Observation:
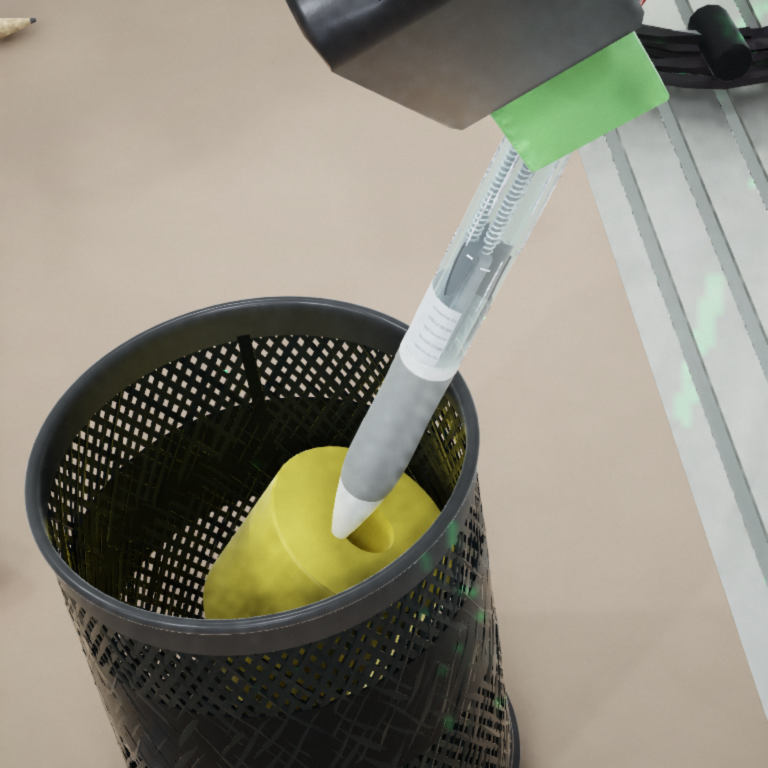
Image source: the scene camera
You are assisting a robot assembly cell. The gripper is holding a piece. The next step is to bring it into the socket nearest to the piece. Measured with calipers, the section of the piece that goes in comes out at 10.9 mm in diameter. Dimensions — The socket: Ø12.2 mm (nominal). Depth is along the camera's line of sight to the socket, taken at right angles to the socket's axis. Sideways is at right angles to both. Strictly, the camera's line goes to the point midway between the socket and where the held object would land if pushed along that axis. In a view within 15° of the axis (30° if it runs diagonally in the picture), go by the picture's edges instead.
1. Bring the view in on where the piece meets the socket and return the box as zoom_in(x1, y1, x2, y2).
zoom_in(230, 350, 520, 640)
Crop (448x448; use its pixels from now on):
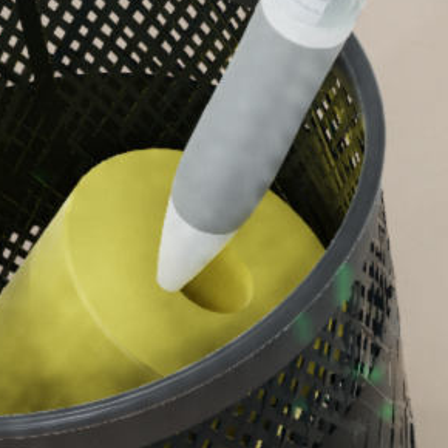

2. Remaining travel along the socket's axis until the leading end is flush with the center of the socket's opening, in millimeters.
2.8 mm

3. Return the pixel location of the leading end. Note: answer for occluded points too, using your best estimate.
(169, 281)

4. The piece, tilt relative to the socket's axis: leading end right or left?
right

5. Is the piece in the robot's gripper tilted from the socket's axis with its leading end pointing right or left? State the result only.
right

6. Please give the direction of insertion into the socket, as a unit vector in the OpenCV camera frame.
[-0.46, 0.63, 0.63]

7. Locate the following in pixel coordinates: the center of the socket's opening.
(210, 273)

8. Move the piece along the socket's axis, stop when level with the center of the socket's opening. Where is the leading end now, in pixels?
(159, 294)

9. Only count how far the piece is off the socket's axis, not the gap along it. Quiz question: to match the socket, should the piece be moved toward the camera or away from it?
Away from it

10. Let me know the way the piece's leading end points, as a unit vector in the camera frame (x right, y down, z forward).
[-0.32, 0.64, 0.70]

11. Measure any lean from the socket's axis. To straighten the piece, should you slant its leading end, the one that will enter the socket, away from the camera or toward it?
toward

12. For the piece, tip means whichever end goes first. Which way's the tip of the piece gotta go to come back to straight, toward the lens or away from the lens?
Toward
